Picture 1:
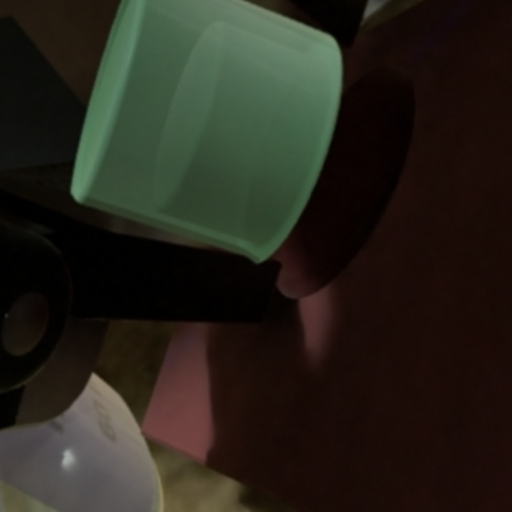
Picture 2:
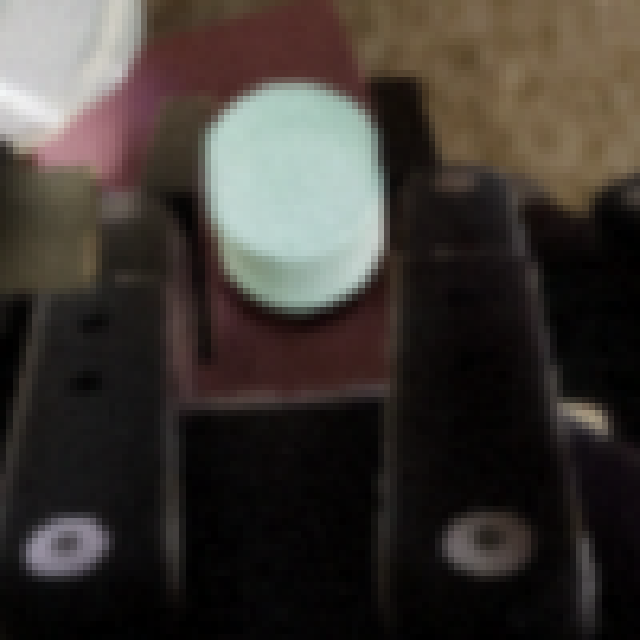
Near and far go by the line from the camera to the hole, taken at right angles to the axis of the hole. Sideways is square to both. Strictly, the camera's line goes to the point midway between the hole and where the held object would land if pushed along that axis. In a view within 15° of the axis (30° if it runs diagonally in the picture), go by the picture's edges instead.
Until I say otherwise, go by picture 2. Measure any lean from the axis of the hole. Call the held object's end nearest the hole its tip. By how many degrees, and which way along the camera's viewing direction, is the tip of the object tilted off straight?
2.4° toward the camera

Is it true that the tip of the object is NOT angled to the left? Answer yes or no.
yes

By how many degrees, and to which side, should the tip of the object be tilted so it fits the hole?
5.5° to the left

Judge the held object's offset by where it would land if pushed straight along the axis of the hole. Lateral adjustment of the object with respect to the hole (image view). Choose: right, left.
Left

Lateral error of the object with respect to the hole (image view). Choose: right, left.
Right

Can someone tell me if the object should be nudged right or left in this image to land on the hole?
It should be nudged left.
